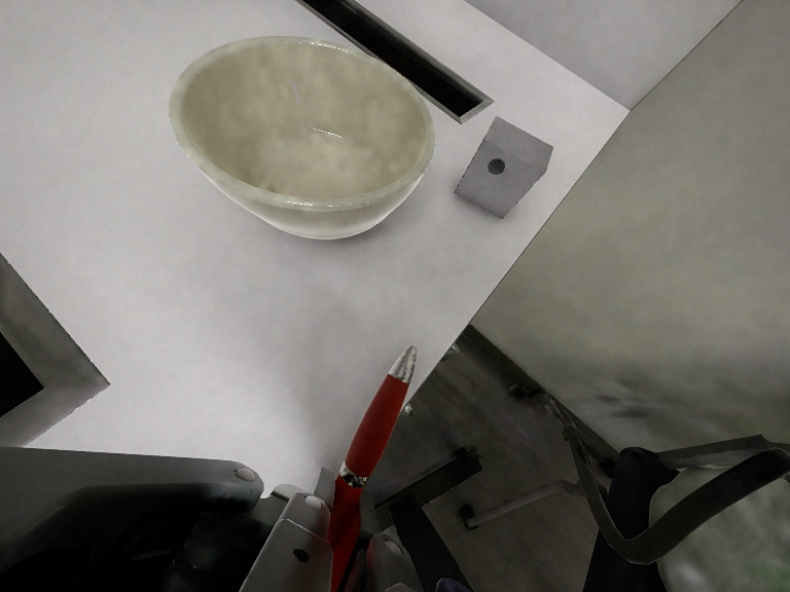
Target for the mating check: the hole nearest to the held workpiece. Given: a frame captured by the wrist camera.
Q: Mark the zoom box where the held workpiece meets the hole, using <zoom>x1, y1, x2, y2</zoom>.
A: <zoom>270, 30, 660, 420</zoom>
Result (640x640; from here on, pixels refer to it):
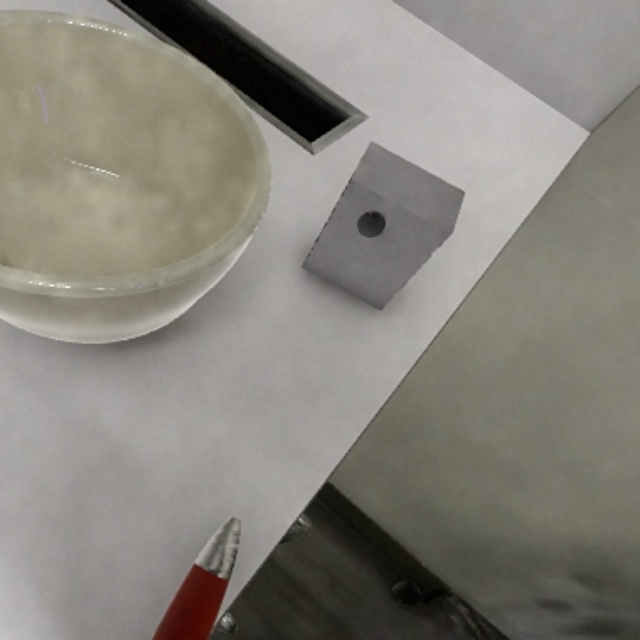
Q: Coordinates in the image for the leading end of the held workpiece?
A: (236, 519)
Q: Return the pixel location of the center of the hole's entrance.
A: (371, 224)
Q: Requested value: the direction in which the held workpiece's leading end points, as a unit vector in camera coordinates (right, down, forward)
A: [0.44, -0.87, 0.20]
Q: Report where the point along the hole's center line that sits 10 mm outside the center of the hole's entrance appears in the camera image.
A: (364, 238)
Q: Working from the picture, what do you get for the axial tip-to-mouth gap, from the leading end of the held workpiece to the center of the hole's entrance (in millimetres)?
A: 149 mm
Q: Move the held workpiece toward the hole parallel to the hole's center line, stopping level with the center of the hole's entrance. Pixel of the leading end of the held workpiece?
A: (380, 204)
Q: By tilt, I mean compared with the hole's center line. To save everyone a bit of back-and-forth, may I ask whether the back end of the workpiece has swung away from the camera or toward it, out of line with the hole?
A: Away
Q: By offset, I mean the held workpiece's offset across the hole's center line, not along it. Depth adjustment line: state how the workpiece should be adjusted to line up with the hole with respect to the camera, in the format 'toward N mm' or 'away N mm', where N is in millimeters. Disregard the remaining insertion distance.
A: away 9 mm
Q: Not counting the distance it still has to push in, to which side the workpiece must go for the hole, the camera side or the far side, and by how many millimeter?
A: To the far side, 9 mm.
